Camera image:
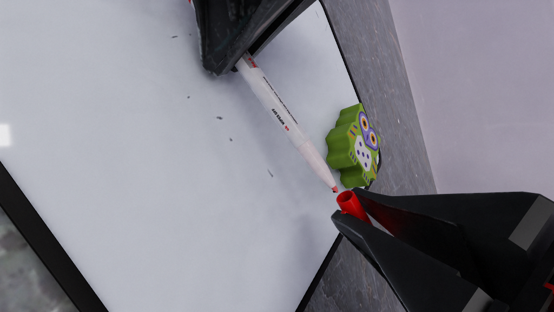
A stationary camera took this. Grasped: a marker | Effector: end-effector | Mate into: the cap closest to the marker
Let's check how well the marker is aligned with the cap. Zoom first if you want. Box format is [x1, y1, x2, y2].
[270, 140, 370, 240]
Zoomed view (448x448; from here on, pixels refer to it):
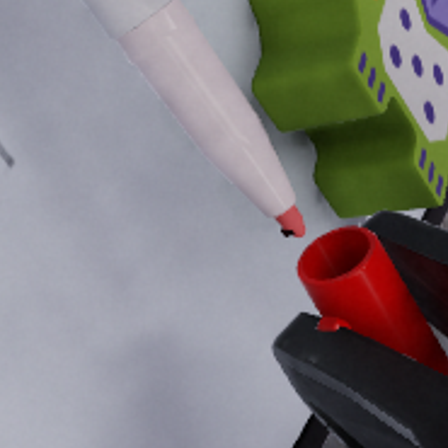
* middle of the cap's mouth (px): [335, 254]
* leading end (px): [301, 236]
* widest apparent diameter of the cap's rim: 74 px
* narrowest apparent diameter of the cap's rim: 42 px
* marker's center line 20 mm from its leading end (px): [206, 103]
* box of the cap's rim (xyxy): [301, 229, 370, 280]
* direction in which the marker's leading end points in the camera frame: [0.59, 0.81, 0.04]
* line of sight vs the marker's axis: 73°
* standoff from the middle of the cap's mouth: 3.6 mm
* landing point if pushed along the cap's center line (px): [314, 258]

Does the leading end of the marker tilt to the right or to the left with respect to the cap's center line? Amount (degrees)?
right, 5°

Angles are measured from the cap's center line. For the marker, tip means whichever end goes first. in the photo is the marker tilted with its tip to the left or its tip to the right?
right

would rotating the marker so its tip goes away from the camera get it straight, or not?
yes
